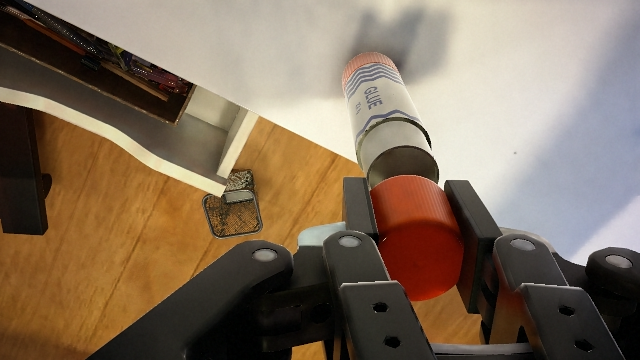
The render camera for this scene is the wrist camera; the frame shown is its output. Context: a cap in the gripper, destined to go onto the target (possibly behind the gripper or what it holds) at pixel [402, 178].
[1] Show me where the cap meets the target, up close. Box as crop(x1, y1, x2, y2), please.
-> crop(300, 80, 490, 270)
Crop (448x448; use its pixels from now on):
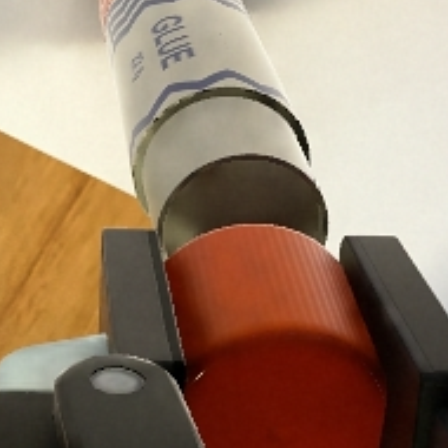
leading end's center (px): (245, 317)
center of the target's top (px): (242, 232)
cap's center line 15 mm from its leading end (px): (264, 385)
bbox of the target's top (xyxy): [155, 153, 328, 305]
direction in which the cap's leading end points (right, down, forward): [-0.01, -0.47, 0.88]
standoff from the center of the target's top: 16.2 mm
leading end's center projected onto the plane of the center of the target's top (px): (226, 253)
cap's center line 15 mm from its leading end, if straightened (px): (266, 386)
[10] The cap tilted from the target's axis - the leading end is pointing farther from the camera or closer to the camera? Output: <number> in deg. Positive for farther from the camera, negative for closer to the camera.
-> 1
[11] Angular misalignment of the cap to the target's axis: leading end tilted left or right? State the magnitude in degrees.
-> 1° right
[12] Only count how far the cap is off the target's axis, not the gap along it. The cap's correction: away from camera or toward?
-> Toward the camera.
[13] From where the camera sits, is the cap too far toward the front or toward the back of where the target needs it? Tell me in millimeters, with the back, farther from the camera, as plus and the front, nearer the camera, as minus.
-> +2.6 mm
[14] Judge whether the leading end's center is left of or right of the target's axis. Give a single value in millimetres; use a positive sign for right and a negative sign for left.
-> -2.9
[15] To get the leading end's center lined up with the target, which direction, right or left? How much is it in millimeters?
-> 2.9 mm right
